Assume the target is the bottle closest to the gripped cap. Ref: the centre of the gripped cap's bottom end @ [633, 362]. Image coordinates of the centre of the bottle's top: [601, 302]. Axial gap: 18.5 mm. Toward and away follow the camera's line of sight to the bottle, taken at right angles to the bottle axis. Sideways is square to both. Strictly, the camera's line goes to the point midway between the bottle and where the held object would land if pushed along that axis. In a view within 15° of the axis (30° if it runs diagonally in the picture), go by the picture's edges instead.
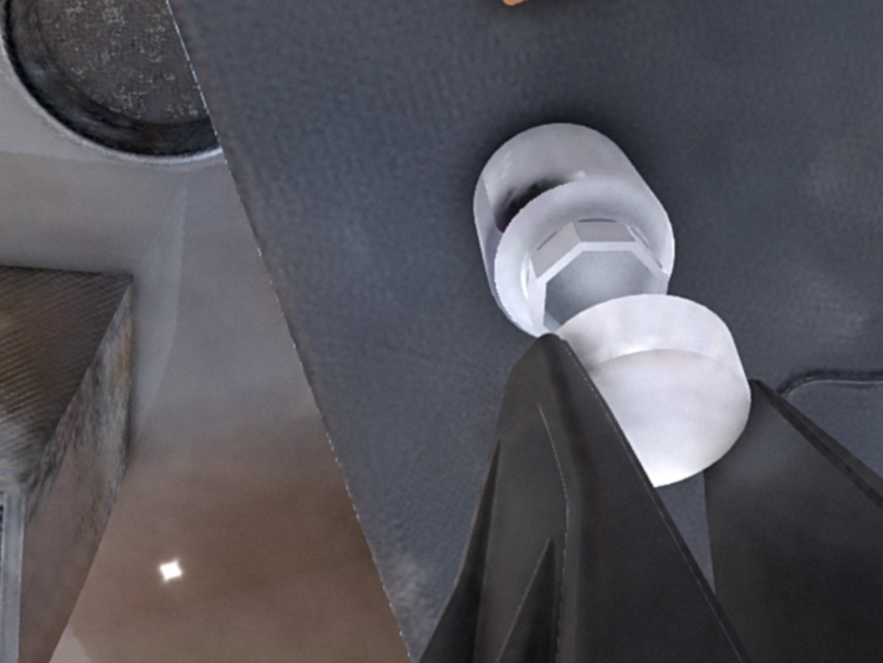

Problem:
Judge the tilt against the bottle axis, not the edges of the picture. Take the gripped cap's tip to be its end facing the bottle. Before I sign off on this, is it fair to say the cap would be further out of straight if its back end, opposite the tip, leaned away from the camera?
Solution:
Yes
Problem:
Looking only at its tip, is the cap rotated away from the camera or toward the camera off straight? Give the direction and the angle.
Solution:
Toward the camera, 10°
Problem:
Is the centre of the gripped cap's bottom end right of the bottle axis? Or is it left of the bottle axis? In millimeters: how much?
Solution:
Right, 0.6 mm
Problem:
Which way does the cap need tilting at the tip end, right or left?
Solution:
Left
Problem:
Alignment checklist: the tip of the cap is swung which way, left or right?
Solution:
right
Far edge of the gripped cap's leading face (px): [663, 421]
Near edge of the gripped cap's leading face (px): [599, 294]
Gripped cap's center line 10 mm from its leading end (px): [646, 420]
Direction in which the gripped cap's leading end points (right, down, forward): [-0.13, -0.62, 0.77]
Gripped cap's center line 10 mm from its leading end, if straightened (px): [654, 406]
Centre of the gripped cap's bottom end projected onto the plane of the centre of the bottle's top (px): [603, 297]
